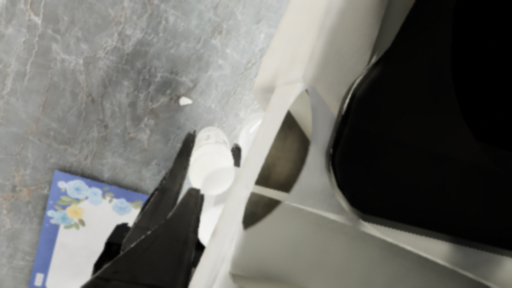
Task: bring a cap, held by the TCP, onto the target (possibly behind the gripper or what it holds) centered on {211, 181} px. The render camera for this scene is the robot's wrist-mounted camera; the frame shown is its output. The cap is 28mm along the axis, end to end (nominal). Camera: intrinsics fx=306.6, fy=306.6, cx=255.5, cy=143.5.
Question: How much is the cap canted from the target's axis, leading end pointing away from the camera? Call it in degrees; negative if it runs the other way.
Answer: -4

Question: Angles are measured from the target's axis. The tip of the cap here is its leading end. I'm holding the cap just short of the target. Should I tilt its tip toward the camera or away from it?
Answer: Away from the camera.

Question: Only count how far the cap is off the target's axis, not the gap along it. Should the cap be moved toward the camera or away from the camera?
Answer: away from the camera

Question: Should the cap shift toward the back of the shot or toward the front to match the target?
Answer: Toward the back

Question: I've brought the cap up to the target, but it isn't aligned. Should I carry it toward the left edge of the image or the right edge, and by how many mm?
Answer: The left edge, 8.1 mm

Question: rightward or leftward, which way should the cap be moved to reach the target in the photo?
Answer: leftward
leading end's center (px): (228, 189)
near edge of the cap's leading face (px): (229, 165)
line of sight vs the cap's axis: 33°
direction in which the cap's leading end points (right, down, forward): [-0.09, -0.42, 0.90]
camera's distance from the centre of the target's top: 15.6 cm
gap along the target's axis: 11.9 mm
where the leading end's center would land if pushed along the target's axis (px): (227, 177)
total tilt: 4°
